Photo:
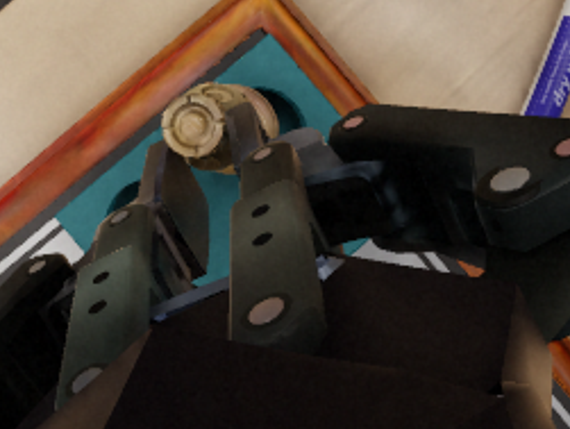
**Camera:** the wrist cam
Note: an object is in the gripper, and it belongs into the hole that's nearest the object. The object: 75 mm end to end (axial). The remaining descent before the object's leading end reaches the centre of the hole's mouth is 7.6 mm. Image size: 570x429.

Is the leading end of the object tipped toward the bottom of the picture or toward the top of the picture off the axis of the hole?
Down
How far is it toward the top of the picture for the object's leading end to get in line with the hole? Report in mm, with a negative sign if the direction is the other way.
-1.7
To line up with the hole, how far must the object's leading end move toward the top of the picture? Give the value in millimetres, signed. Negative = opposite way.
-1.7
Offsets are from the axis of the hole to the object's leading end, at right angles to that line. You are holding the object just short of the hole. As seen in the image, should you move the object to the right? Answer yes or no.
Yes
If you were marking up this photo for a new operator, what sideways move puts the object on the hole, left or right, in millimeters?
Right, 9.3 mm
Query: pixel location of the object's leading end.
(234, 129)
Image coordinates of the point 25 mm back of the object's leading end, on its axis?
(222, 127)
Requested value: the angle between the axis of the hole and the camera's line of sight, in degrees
3
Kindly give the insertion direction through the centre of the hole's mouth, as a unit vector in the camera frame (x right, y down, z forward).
[0.00, 0.09, 1.00]
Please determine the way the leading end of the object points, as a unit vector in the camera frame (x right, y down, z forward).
[0.15, 0.12, 0.98]
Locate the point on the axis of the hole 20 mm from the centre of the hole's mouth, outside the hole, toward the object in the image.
(263, 134)
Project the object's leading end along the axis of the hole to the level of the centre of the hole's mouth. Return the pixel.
(233, 129)
